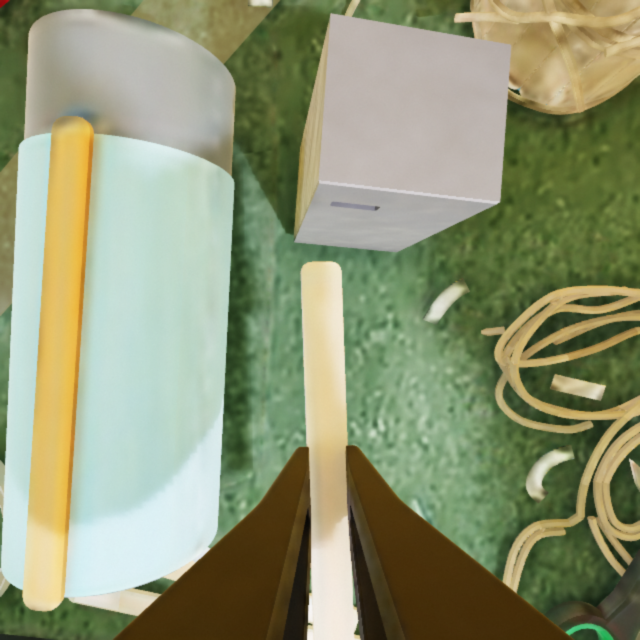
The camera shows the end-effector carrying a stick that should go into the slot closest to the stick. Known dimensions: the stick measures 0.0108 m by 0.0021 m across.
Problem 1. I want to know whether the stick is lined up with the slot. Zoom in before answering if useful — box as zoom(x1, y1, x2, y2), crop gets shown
zoom(170, 140, 470, 440)
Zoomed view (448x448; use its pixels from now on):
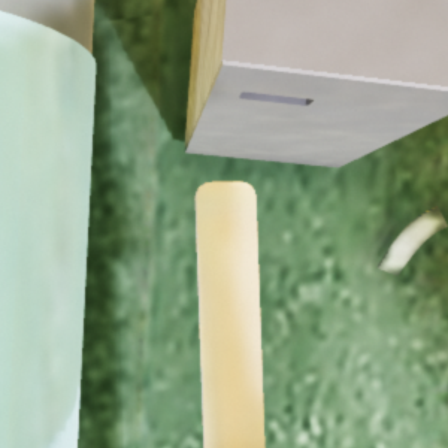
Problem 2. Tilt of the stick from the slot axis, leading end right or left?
Left
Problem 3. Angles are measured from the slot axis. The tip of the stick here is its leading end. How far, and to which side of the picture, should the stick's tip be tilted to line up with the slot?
6° to the right
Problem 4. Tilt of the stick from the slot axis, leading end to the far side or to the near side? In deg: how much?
0°
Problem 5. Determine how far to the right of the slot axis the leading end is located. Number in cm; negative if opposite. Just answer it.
-0.8
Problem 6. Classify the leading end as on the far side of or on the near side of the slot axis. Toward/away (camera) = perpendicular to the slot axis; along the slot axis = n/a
Near side
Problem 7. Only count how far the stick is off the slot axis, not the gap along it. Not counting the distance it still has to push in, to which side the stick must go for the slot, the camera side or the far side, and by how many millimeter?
To the far side, 3 mm.
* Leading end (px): [225, 182]
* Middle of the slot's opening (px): [275, 99]
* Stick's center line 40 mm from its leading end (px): [232, 406]
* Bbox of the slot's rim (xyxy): [238, 91, 314, 106]
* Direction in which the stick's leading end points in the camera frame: [-0.03, -1.00, 0.00]
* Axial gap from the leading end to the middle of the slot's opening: 1.6 cm
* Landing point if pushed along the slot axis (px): [231, 92]
